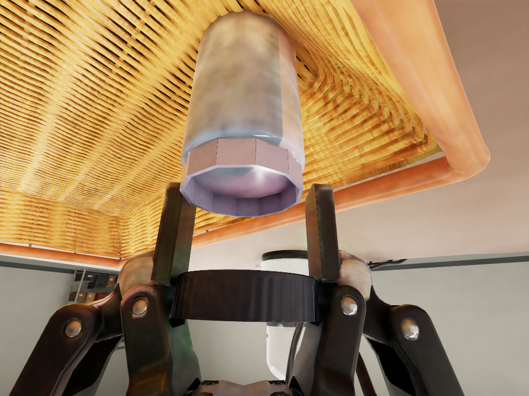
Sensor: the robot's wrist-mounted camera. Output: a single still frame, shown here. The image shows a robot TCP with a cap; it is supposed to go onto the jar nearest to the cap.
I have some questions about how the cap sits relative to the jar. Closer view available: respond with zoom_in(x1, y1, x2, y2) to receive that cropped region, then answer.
zoom_in(150, 120, 390, 360)
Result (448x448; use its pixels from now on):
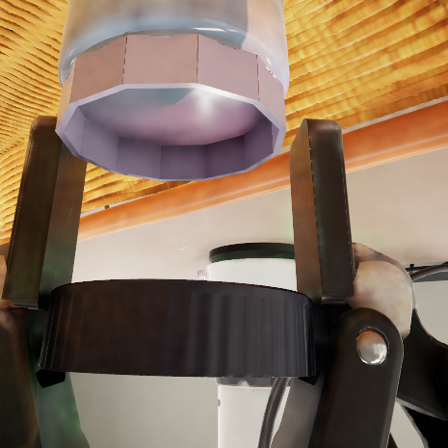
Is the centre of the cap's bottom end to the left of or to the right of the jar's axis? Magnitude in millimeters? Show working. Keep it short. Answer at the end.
Leading end at (183, 297), jar at (173, 143)
Gap along the axis ≈ 28.2 mm
Pushed straight on, it lands at (186, 169)
Its miss has a component of 14.2 px to the right
Scale that way ≈ 4.61 px/mm
Offset = 14.2 / 4.61 = 3.1 mm
=> Right, 3.1 mm
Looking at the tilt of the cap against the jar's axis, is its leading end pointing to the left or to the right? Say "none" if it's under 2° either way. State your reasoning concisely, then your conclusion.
Leading end at (183, 297)
10 mm back along its center line: (180, 350)
If it were straight, that would be at (181, 350)
The difference has a component of 1.2 px to the left
At about 5.09 px/mm, that's 1.2 / 5.09 = 0.2 mm
Its back end leans asin(0.2 / 10) = 1° that way, so its leading end points to the right
=> none
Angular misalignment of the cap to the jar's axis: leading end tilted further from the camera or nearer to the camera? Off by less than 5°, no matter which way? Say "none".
none
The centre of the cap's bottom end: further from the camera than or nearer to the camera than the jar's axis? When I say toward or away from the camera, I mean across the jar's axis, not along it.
Further
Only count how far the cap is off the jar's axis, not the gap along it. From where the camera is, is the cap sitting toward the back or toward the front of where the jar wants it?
back
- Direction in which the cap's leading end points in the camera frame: [0.02, -0.91, 0.42]
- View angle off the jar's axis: 65°
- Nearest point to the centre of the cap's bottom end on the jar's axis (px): (167, 288)
